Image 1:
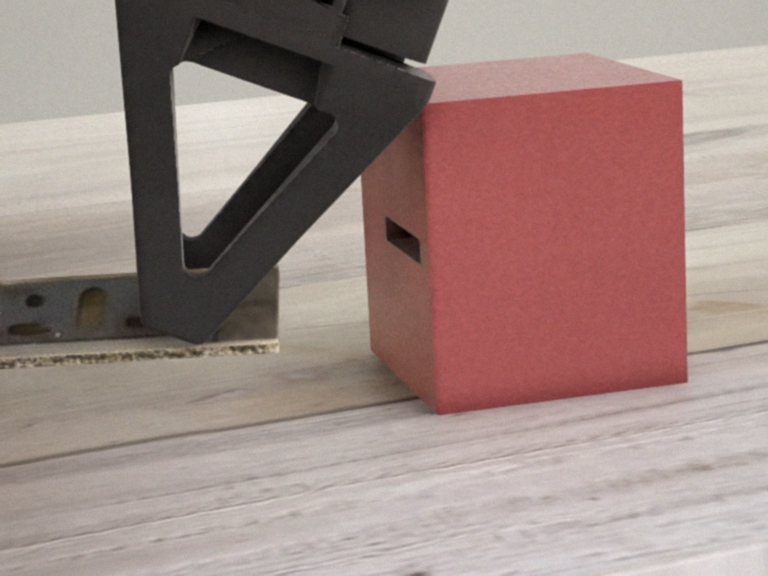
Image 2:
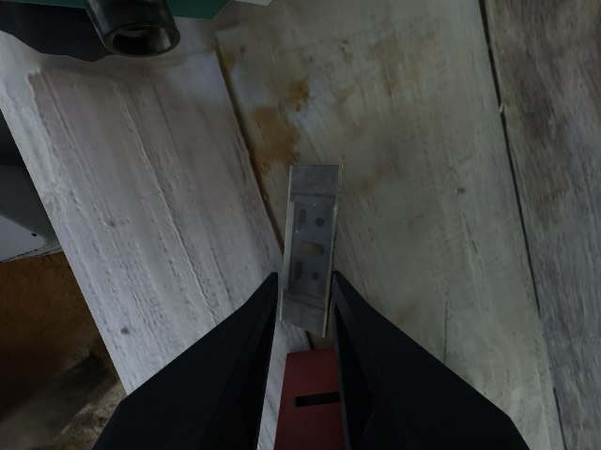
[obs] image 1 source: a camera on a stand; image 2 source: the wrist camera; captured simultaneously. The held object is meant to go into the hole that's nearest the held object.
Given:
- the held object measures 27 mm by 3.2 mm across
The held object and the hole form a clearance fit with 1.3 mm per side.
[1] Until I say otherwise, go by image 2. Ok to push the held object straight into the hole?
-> No. Swing the held object's tail end 14° left, pivoting on its leading end. Roll it 28° counterclockwise, as seen from its tail end. Shift the held object 4.7 mm right and 11.7 mm towards the camera. Then slide it straight in.
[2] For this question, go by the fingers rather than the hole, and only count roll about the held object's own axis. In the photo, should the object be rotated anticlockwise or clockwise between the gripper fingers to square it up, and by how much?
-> It should be rotated 29° anticlockwise between the fingers.
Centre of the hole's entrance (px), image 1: (402, 239)
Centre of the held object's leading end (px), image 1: (278, 307)
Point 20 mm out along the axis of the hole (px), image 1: (318, 248)
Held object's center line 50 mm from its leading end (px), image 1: (58, 320)
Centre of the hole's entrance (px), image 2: (324, 398)
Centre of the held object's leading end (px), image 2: (302, 327)
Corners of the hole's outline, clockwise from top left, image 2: (295, 396), (354, 389), (356, 399), (294, 407)
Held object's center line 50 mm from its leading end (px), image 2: (310, 232)
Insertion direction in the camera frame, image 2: [0.17, 0.98, 0.12]
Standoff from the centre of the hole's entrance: 31.3 mm
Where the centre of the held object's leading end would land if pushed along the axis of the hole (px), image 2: (312, 381)
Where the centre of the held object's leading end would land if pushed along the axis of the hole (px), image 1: (411, 291)
